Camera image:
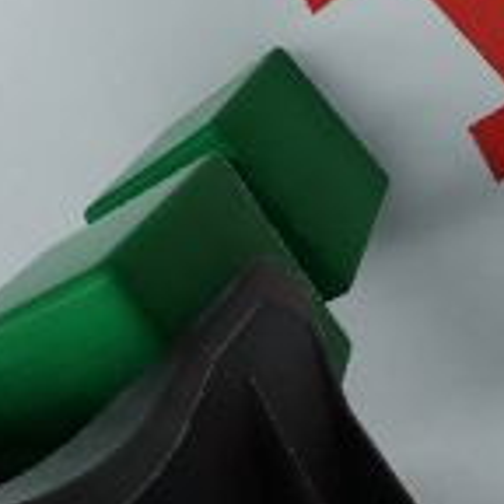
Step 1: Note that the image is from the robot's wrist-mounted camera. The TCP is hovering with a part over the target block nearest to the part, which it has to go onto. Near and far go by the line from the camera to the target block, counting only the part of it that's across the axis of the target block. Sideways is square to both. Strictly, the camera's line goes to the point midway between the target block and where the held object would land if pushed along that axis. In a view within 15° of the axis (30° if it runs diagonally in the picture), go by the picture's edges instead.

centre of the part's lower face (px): (194, 297)
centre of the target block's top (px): (205, 256)
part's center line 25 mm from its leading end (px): (146, 363)
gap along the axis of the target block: 17 mm
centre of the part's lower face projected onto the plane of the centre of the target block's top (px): (226, 250)

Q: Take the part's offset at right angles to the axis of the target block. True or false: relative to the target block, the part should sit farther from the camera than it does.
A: True

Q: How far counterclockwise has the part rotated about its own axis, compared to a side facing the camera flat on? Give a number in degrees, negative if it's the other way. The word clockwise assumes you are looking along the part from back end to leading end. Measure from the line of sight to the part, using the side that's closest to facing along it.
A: -24.1

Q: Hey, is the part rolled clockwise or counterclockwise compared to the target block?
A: clockwise

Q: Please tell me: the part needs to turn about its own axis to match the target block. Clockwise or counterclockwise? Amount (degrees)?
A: counterclockwise, 3.9°

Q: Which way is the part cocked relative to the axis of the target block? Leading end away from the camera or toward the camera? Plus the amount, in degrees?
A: away, 11.6°

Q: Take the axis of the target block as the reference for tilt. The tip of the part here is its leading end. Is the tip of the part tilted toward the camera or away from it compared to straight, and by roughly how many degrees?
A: Away from the camera, 11.6°

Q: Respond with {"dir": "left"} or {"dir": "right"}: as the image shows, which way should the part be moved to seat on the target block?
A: {"dir": "left"}

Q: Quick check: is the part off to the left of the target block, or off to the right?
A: It's off to the right.
